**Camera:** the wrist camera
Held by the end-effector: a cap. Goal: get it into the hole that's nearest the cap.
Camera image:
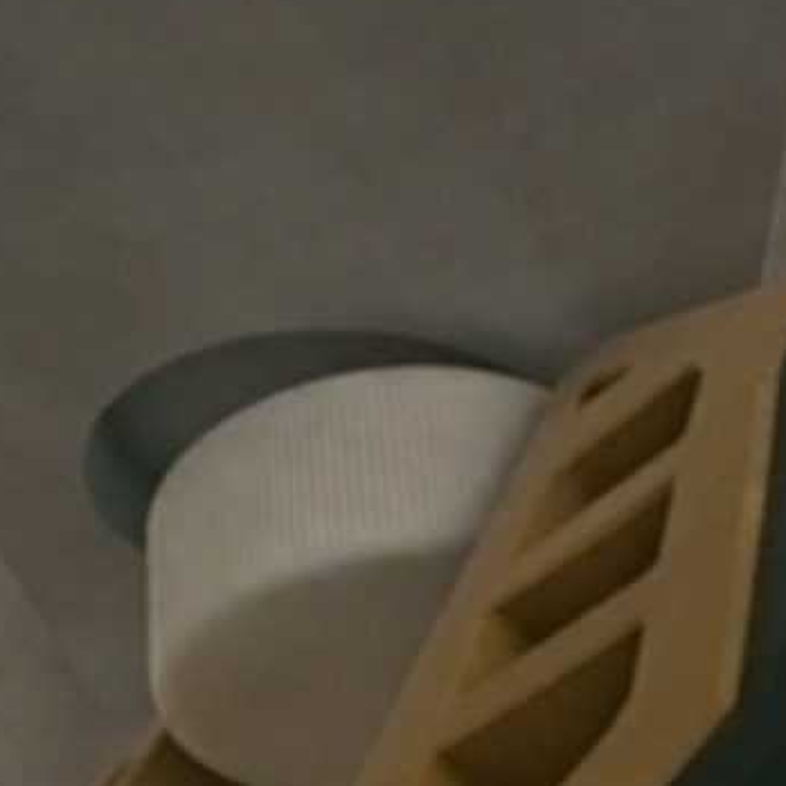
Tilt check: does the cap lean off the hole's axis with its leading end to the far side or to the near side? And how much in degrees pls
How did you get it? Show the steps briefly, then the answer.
If it were straight, the cap would be seen about 60° from end-on
It's seen about 54° from end-on
Its rear end leans 60 - 54 = 6° to the near side, so its leading end points to the far side
Answer: 6 deg to the far side
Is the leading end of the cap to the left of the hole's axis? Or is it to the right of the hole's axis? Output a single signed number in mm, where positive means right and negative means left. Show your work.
Leading end at x=397, y=535, hole at x=329, y=483
Gap along the axis ≈ 4.4 mm
Pushed straight in, it lands at x=395, y=484
Its miss has a component of 65.2 px right
Scale that way ≈ 13.48 px/mm
Offset = 65.2 / 13.48 = 4.8 mm
Answer: 4.8
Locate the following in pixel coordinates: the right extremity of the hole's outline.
x=574, y=477
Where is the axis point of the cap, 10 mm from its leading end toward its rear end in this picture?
x=411, y=652
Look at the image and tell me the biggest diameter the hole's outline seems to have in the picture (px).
493
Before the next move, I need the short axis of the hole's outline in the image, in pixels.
269
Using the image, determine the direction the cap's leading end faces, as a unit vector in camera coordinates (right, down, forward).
[-0.15, -0.73, 0.67]
